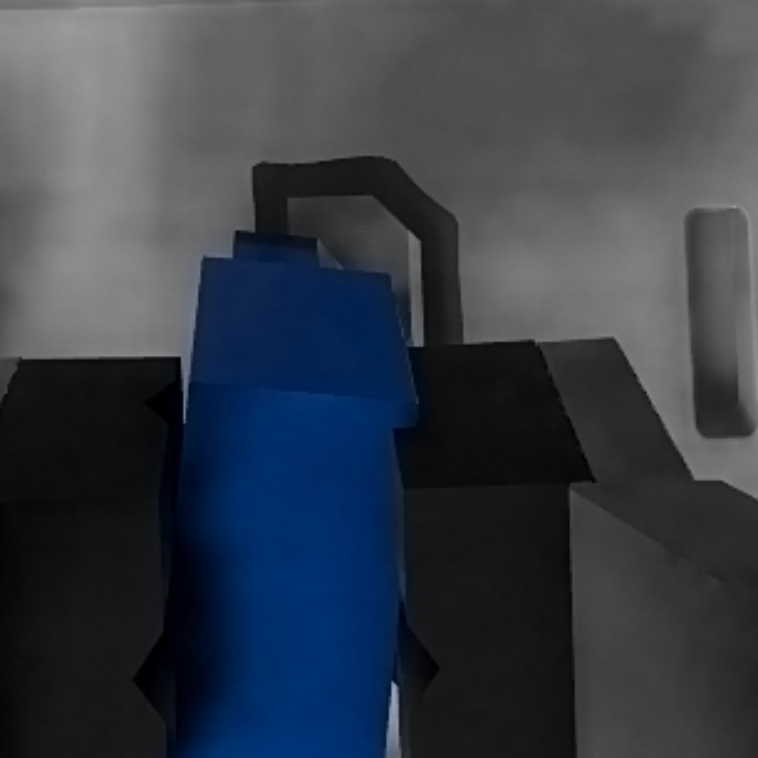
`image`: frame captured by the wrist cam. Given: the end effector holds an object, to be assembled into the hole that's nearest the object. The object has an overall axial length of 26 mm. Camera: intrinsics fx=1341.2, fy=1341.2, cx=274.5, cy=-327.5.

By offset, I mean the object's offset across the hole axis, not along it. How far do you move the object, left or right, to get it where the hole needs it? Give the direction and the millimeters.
5.9 mm right
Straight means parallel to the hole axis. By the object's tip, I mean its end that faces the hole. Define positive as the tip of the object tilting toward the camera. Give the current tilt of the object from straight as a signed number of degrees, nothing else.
4
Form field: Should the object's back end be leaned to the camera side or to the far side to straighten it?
The back end should be leaned 4° to the camera side.
